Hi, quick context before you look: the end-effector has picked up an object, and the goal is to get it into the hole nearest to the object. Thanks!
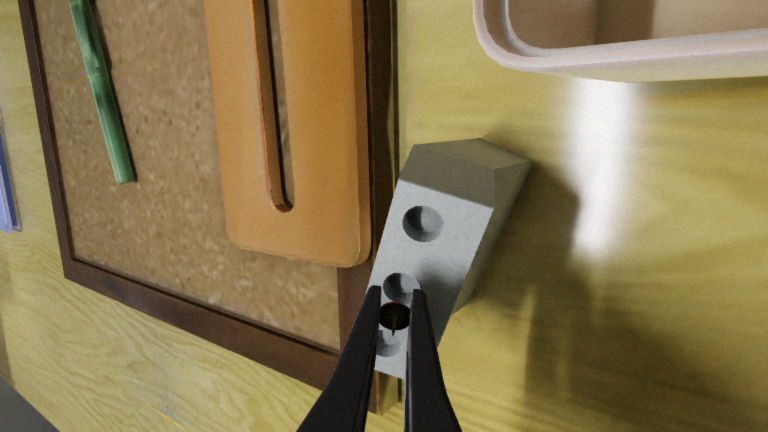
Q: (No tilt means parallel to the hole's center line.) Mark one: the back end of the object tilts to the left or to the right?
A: right
